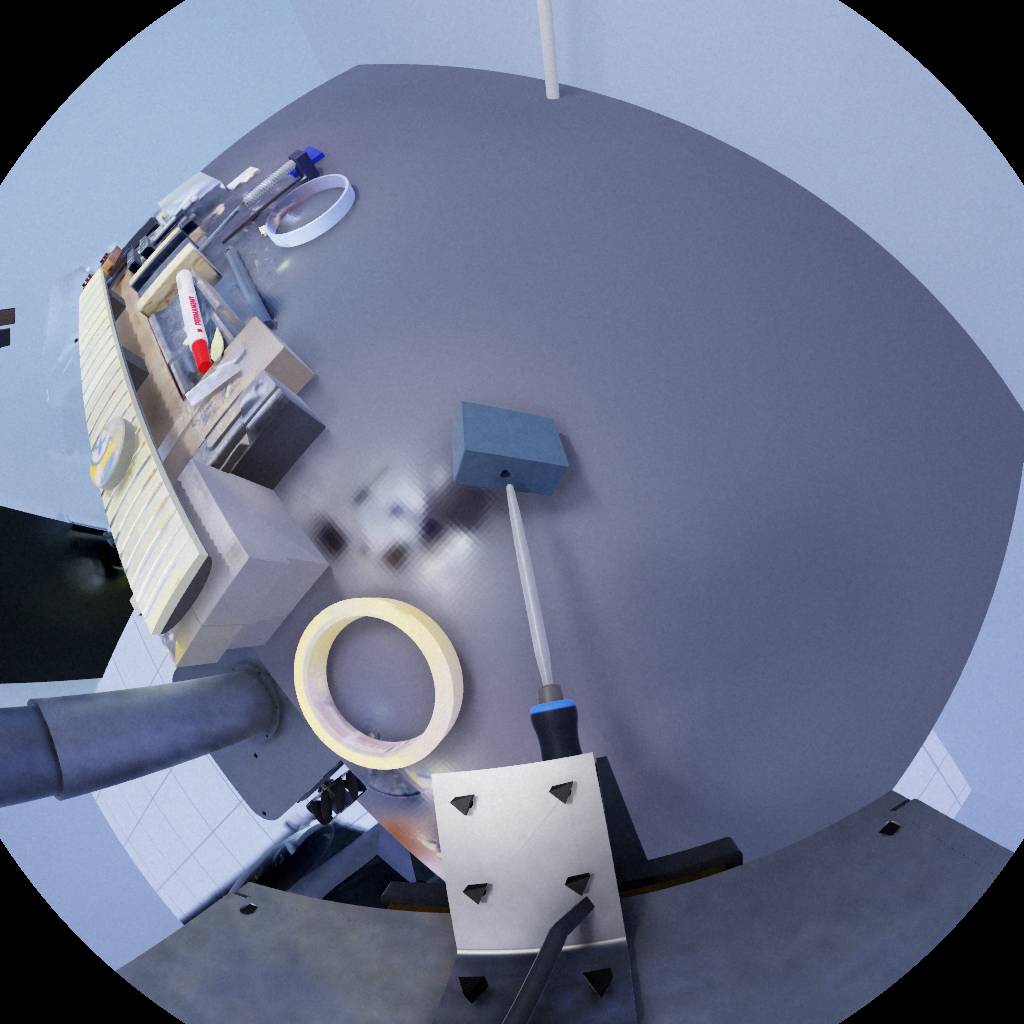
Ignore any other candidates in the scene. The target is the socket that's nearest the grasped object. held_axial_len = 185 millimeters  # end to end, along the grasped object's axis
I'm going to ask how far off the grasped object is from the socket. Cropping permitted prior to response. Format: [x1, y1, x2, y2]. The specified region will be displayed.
[470, 430, 580, 540]
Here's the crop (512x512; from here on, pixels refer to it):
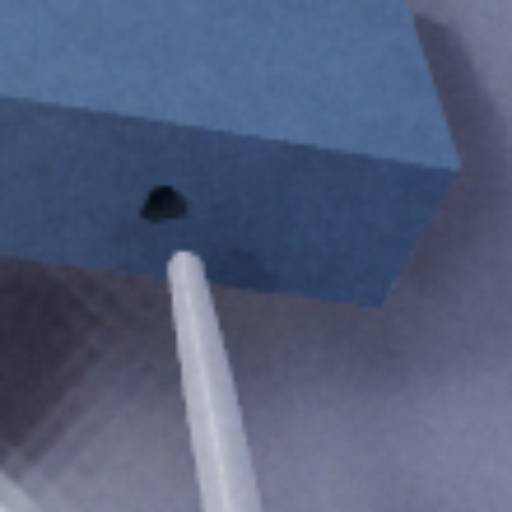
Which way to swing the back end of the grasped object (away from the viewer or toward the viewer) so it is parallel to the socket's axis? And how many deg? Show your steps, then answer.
If it were straight, the grasped object would be seen about 46° from end-on
It's seen about 58° from end-on
Its back end leans 58 - 46 = 12° away from the viewer, so its leading end points toward the viewer
Answer: toward, 12°
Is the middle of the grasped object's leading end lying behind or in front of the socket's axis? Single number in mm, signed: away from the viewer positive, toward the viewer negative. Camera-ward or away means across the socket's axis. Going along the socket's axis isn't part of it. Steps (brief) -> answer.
Leading end at (182, 260), socket at (168, 205)
Gap along the axis ≈ 8.8 mm
Pushed straight in, it lands at (171, 201)
Its miss has a component of 3.9 px toward the viewer
Scale that way ≈ 6.75 px/mm
Offset = 3.9 / 6.75 = 0.6 mm
Answer: -0.6
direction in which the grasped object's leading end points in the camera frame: [-0.17, -0.86, 0.48]
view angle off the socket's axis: 45°
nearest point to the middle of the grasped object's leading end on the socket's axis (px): (178, 265)
